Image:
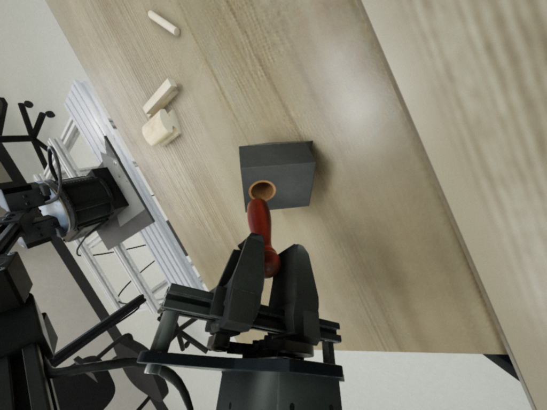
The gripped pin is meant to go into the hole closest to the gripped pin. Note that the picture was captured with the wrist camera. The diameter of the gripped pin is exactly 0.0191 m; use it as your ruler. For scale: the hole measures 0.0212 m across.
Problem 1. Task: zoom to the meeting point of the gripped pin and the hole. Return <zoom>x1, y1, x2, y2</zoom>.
<zoom>180, 160, 300, 280</zoom>
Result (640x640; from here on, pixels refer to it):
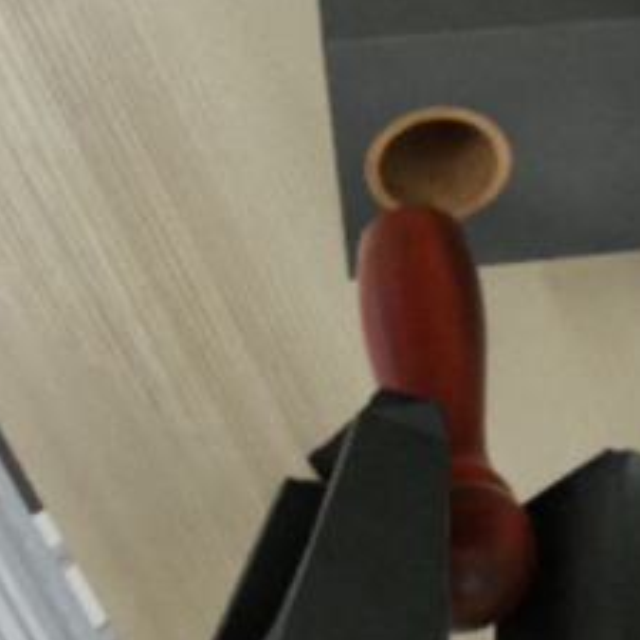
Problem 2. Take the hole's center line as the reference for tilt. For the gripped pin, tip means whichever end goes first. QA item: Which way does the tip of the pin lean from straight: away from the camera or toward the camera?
The tip leans 9° away from the camera.
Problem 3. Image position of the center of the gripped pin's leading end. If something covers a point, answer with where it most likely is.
[413, 248]
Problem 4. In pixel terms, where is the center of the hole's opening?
[438, 167]
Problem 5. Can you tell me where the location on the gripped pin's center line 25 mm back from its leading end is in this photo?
[427, 345]
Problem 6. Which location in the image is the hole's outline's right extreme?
[498, 157]
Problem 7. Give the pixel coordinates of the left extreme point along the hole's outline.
[378, 176]
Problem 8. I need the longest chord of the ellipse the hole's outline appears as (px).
121
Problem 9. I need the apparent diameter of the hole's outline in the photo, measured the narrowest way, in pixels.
93
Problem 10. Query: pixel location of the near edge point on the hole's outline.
[431, 119]
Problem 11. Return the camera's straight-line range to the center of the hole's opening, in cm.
19.9 cm
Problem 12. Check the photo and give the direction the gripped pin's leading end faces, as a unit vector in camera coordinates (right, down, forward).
[-0.14, -0.55, 0.82]
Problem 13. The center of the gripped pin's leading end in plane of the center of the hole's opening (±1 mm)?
No
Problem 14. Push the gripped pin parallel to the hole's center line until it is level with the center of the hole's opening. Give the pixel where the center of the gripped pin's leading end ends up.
[402, 173]
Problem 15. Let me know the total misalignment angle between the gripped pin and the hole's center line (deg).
9
